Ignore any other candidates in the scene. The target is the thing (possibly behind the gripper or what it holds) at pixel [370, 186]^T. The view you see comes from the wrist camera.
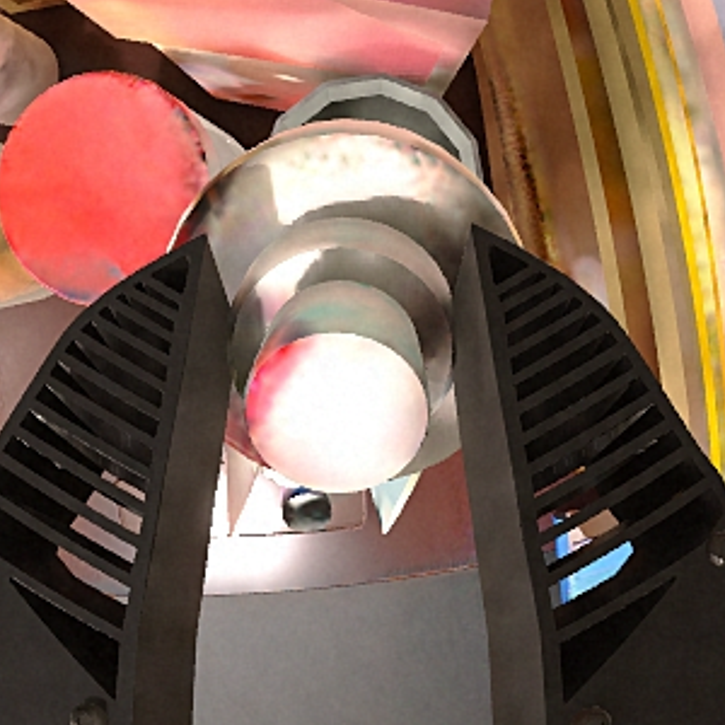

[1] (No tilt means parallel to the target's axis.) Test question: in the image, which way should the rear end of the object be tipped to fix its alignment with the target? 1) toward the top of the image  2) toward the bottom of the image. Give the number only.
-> 1
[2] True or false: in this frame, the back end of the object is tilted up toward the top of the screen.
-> False
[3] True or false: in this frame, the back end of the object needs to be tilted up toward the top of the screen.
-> True
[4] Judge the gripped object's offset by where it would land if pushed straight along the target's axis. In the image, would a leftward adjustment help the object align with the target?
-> No
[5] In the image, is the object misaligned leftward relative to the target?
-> Yes
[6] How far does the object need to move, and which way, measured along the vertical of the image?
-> 20.1 mm toward the top
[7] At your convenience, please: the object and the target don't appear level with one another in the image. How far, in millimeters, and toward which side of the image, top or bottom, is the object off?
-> Toward the bottom, 20.1 mm
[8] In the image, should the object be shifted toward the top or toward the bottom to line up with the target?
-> Toward the top
